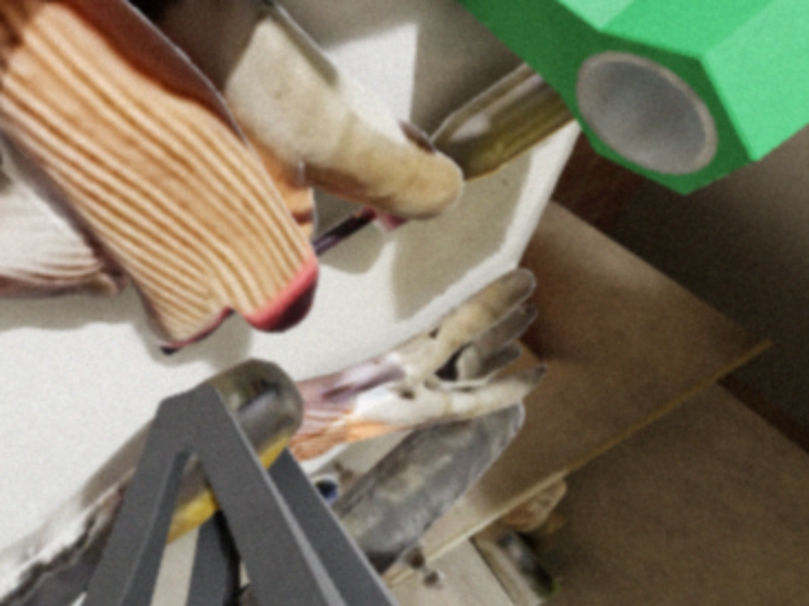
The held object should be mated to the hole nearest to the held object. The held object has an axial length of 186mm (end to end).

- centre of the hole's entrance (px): (637, 115)
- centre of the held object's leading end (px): (292, 378)
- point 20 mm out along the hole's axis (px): (560, 176)
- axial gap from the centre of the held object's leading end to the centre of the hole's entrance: 99.6 mm
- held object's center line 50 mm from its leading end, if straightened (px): (155, 487)
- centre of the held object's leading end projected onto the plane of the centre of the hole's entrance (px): (634, 106)
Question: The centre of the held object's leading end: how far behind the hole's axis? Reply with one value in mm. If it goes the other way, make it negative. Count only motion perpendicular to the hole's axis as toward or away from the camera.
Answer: -1.8
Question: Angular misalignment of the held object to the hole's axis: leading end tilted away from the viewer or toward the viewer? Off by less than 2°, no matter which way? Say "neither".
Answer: away
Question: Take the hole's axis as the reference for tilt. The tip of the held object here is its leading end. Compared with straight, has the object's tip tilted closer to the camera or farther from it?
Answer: Farther from the camera.
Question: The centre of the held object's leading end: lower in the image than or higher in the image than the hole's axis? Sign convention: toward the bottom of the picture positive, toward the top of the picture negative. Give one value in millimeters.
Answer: -1.9
